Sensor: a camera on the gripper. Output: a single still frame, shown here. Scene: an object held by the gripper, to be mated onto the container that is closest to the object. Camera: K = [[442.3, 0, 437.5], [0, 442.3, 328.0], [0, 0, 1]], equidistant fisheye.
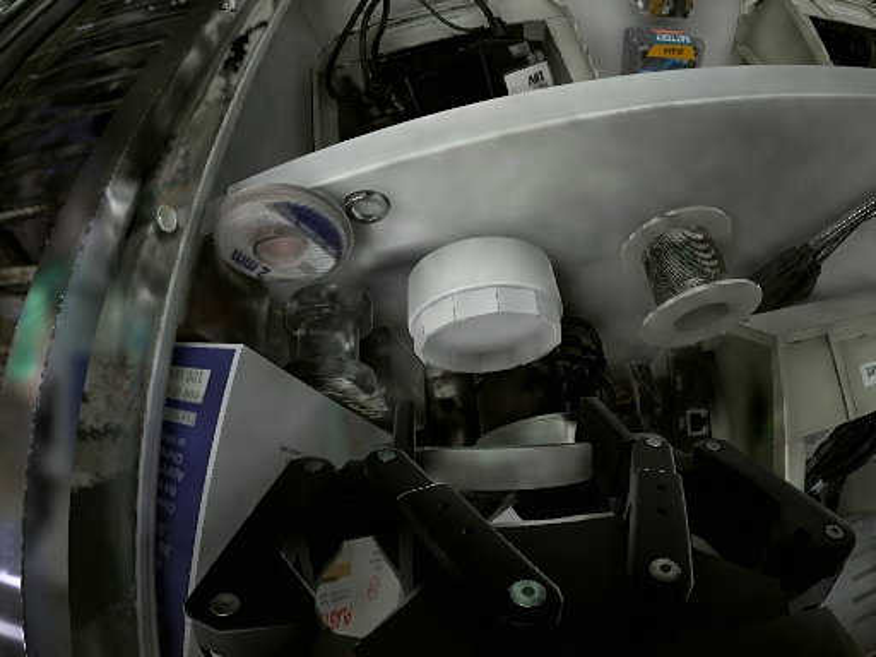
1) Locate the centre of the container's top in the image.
(489, 347)
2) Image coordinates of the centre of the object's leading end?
(501, 446)
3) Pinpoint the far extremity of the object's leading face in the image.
(502, 444)
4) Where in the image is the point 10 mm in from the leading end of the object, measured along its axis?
(501, 473)
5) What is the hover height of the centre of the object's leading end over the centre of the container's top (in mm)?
39 mm
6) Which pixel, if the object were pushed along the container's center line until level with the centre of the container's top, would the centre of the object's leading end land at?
(489, 346)
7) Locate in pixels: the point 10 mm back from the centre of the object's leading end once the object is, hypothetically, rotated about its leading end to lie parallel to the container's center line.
(504, 473)
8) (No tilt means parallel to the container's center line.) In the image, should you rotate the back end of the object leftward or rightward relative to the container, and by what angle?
Rightward, 5°
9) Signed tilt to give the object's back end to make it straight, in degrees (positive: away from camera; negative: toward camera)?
-12°
